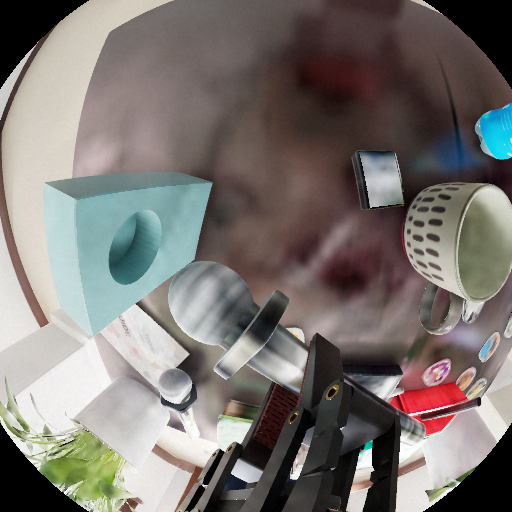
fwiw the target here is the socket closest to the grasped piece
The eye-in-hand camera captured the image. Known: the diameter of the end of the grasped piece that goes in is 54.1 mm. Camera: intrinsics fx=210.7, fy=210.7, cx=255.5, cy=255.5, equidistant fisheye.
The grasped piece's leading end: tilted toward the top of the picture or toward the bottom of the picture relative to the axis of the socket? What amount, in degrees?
15 degrees up

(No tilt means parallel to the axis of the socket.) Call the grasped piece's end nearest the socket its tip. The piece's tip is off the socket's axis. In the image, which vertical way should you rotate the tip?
Down

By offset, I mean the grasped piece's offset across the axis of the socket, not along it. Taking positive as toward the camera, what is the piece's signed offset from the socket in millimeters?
-17.2 mm

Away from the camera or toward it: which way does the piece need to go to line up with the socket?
toward

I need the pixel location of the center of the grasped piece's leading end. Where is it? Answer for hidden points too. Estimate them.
[178, 274]

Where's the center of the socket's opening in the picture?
[137, 248]

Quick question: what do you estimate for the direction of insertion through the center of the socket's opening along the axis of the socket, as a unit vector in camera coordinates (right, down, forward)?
[-0.92, -0.37, 0.10]

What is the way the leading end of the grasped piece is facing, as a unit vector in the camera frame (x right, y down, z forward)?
[-0.79, -0.61, 0.11]

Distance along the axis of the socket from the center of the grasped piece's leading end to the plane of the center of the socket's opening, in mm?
30.1 mm

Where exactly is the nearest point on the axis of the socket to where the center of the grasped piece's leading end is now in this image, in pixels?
[171, 265]

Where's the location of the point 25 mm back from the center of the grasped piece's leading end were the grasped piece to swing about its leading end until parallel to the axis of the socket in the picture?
[209, 289]

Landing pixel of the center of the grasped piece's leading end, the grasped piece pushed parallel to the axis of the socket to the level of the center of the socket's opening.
[147, 258]
